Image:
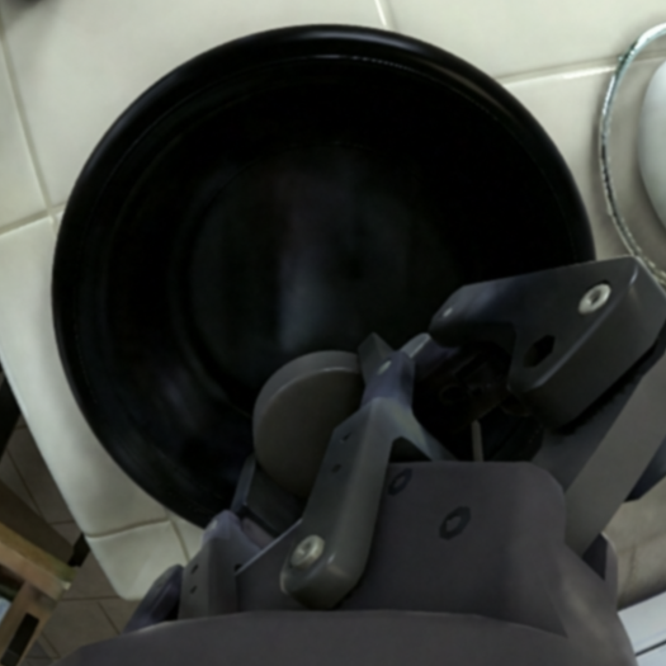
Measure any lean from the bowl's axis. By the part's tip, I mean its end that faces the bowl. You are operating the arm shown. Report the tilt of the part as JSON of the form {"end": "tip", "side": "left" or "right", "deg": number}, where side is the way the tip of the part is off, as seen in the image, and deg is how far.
{"end": "tip", "side": "left", "deg": 6}

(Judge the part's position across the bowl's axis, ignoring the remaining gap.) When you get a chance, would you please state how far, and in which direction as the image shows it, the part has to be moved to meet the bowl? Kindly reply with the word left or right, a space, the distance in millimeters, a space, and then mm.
right 4 mm

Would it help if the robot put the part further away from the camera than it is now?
No
